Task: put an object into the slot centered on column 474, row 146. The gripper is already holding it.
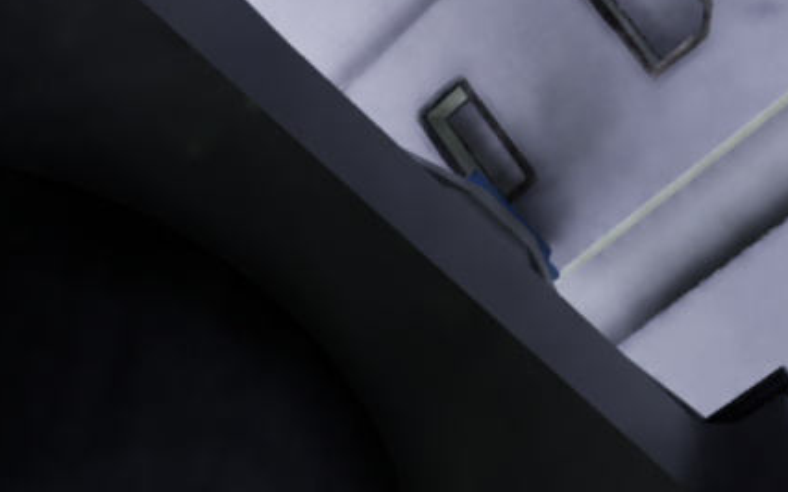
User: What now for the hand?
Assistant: Swing the object's back end 18° up in the image and 15° farther from the camera, pivoting on its leading end. Shift the object 12.4 mm up in the image and 6.9 mm farther from the camera. Then push it straight in.
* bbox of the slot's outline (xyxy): [422, 84, 527, 209]
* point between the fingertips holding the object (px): [471, 239]
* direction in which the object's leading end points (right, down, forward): [0.19, -0.36, 0.92]
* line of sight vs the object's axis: 21°
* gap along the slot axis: 5.1 mm
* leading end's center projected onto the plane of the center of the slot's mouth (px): [511, 221]
